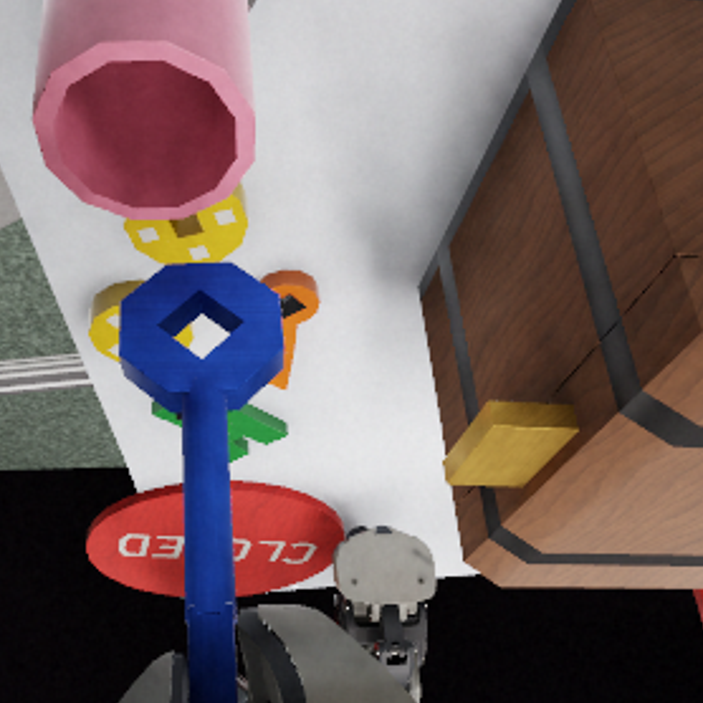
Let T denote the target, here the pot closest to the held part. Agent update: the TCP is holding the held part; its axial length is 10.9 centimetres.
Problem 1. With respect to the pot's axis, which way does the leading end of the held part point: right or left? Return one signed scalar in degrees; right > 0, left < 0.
0
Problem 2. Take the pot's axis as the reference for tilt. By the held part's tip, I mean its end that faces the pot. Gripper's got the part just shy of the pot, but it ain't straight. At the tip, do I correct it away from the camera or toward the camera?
Toward
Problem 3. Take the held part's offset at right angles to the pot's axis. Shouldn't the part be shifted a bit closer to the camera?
Yes
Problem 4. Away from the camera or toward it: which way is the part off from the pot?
away
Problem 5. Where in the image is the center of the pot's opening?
[146, 141]
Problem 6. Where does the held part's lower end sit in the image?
[199, 274]
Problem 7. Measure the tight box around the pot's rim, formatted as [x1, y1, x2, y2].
[52, 59, 237, 208]
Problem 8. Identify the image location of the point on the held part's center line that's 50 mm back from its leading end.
[206, 470]
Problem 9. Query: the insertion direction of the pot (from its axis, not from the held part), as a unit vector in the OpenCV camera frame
[-0.05, -0.90, 0.43]
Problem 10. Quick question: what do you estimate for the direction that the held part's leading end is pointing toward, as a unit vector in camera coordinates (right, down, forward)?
[-0.06, -0.88, 0.46]
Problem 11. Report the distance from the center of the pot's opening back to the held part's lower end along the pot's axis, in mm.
21 mm
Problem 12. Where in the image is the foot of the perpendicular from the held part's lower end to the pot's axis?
[146, 215]
